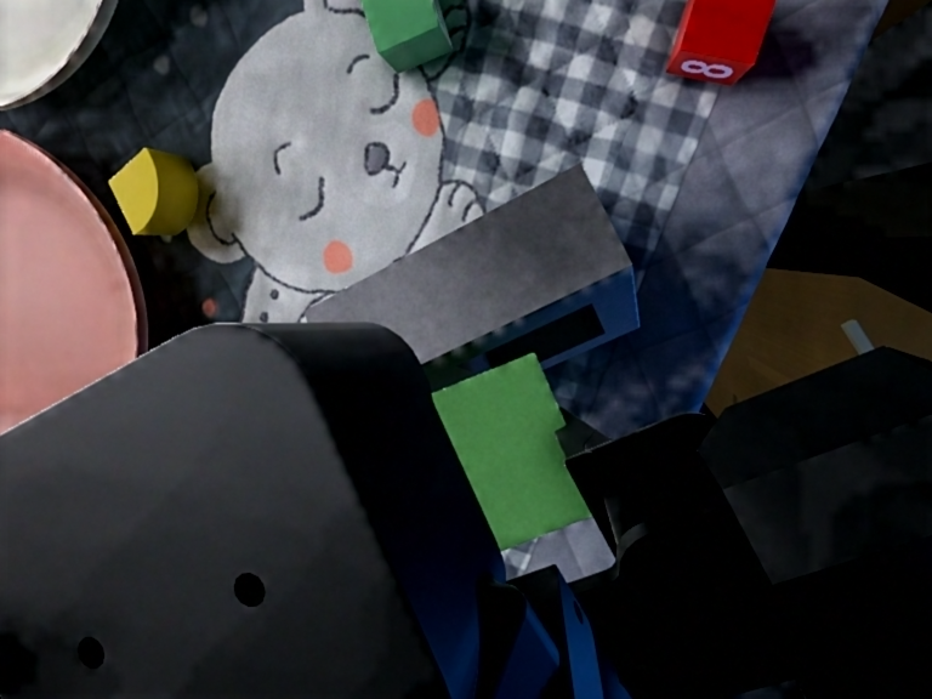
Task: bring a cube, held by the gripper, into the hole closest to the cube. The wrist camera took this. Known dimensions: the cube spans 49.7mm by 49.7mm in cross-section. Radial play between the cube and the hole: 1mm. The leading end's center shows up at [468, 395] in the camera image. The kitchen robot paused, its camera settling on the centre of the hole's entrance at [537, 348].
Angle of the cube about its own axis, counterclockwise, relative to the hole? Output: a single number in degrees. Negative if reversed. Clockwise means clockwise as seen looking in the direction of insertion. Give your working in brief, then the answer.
Across its leading end, its midline runs from [403, 421] to [534, 368]
Matched to the hole, that would run from [409, 422] to [533, 366]
So it's rolled about 13° clockwise
Answer: -13
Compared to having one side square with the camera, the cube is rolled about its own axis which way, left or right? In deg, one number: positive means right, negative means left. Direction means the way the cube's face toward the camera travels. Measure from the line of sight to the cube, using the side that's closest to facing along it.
-3
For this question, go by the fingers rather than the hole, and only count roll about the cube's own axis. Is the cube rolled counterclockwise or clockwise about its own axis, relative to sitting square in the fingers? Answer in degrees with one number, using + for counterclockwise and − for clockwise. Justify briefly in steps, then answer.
Across its leading end, its midline runs from [403, 421] to [534, 368]
Square in the fingers, that would run from [408, 422] to [533, 366]
So it's rolled about 12° clockwise
Answer: -12
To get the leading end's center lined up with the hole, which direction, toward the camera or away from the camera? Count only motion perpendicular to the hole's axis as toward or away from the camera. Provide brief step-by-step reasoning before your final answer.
Leading end at [468, 395], hole at [537, 348]
Gap along the axis ≈ 11.3 mm
Pushed straight in, it lands at [458, 366]
Its miss has a component of 12.5 px toward the camera
Scale that way ≈ 0.67 px/mm
Offset = 12.5 / 0.67 = 18.7 mm
Answer: away
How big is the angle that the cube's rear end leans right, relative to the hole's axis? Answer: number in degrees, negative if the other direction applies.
1
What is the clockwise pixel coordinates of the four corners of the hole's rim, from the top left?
[455, 366], [592, 303], [605, 333], [496, 381]
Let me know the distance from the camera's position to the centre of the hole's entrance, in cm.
20.4 cm
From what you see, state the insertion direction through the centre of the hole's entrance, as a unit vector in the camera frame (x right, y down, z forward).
[-0.34, -0.90, 0.28]
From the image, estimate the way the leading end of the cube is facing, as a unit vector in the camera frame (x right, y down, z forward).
[-0.35, -0.89, 0.28]
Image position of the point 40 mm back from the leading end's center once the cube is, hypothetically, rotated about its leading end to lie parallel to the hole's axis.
[510, 507]
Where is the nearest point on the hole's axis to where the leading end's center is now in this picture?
[548, 374]
